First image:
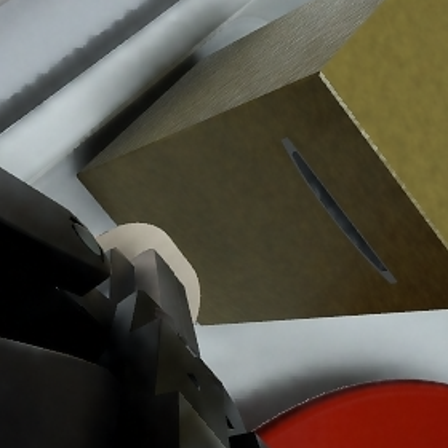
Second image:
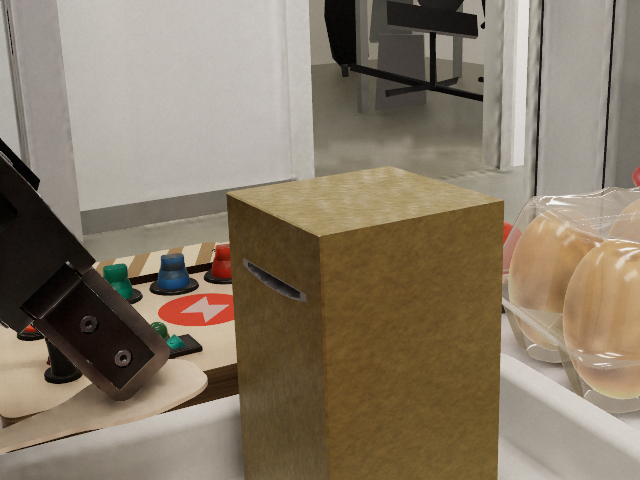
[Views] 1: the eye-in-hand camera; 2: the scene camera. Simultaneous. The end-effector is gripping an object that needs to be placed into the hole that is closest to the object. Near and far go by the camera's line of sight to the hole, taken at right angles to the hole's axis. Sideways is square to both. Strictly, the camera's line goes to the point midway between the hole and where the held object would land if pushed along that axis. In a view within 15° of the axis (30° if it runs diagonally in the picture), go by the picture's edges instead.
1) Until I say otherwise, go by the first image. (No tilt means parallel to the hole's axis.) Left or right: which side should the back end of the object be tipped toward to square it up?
Right
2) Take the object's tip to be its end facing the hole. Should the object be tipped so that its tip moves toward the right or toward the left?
Its tip should move toward the left.
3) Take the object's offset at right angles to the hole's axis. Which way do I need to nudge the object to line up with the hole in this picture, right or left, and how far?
Right, 20.3 mm
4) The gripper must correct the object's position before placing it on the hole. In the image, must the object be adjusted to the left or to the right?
To the right
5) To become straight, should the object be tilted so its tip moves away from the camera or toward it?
It should be tilted so its tip moves away from the camera.
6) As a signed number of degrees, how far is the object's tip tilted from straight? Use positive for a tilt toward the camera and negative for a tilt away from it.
+4°
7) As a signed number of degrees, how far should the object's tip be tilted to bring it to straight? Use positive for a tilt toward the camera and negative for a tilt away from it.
-4°
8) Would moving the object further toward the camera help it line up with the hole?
Yes
